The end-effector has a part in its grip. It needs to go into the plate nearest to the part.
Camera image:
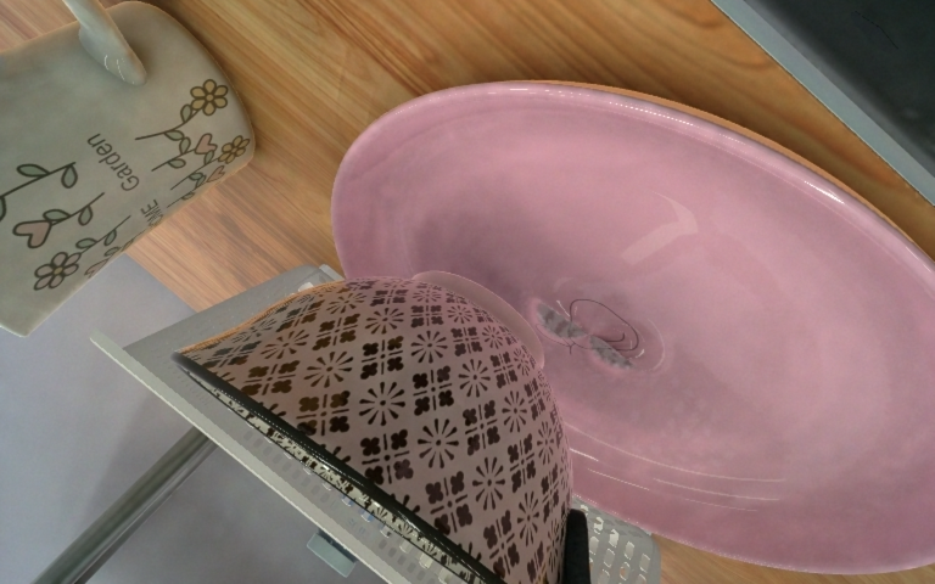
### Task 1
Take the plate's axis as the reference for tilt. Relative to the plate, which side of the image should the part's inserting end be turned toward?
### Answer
Right

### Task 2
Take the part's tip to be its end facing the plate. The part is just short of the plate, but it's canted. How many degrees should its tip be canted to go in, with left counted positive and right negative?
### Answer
-2°

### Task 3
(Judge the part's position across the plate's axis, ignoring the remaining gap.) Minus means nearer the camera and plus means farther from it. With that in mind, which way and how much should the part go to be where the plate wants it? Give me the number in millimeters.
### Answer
+7 mm

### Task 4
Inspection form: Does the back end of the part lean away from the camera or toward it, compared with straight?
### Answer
The back end leans 2° away from the camera.

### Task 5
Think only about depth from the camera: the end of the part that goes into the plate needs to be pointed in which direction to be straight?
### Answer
Away from the camera

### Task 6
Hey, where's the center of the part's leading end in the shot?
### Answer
(474, 325)

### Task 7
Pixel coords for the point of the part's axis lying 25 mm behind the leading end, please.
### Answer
(432, 386)

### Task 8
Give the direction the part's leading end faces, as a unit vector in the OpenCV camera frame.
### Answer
[0.52, -0.71, 0.47]

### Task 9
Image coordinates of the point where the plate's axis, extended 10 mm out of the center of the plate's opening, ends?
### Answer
(548, 407)

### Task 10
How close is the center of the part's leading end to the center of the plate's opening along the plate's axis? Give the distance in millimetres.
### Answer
4 mm

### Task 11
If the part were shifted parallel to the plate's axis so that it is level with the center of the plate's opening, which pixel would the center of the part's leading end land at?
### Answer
(480, 318)

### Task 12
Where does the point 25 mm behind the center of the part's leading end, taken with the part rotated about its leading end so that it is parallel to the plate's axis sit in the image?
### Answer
(430, 384)

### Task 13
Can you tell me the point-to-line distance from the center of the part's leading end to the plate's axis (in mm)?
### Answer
35
